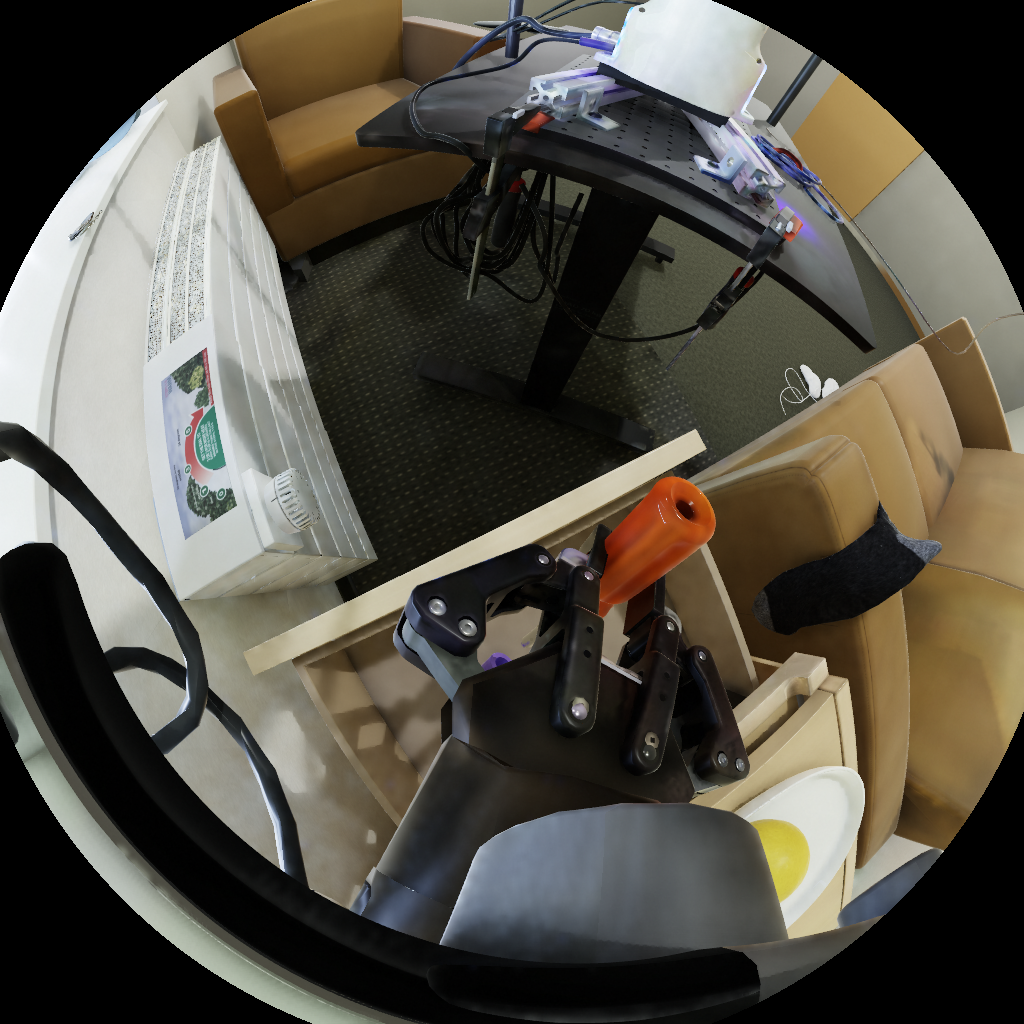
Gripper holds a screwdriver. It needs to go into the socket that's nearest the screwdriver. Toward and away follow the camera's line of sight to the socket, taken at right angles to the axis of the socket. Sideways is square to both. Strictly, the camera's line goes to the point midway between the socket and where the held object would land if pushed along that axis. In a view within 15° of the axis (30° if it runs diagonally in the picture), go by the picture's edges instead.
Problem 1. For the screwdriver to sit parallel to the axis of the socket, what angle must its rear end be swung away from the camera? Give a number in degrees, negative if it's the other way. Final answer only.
28.4
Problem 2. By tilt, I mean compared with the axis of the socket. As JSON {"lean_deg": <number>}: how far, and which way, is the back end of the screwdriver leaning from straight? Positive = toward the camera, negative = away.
{"lean_deg": 28.4}
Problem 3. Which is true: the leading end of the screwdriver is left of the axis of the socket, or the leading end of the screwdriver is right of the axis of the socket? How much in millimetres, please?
0 mm
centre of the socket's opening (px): (503, 664)
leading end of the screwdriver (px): (522, 645)
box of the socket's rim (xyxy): [495, 657, 510, 672]
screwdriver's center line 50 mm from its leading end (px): (548, 626)
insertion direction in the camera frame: [-0.56, 0.73, 0.38]
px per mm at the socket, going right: 1.2
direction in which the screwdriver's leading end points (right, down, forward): [-0.31, 0.56, 0.77]
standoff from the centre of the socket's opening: 29 mm
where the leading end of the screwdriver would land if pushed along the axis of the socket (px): (501, 665)
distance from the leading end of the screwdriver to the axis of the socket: 2 mm
